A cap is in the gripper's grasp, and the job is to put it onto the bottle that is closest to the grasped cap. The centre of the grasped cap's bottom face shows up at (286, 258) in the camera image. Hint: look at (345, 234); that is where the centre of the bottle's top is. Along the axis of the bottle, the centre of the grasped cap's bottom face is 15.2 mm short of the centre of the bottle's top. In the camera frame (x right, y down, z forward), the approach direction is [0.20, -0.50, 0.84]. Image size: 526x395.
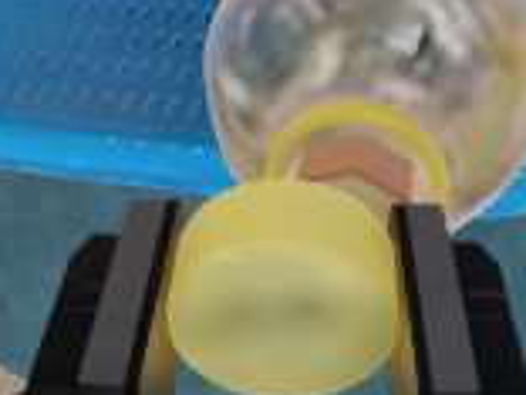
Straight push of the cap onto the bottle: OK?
No. Swing the cap's tail end 8 degrees to the left and 5 degrees nearer to the camera, pivoting on its leading end. Shift the cap 7.4 mm to the right and 5.1 mm further from the camera. Then slide it straight on.
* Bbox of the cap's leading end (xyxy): [179, 173, 394, 330]
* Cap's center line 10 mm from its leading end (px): (282, 312)
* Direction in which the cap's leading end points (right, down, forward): [0.07, -0.59, 0.80]
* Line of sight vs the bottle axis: 37 degrees
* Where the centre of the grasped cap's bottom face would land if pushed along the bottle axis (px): (303, 196)
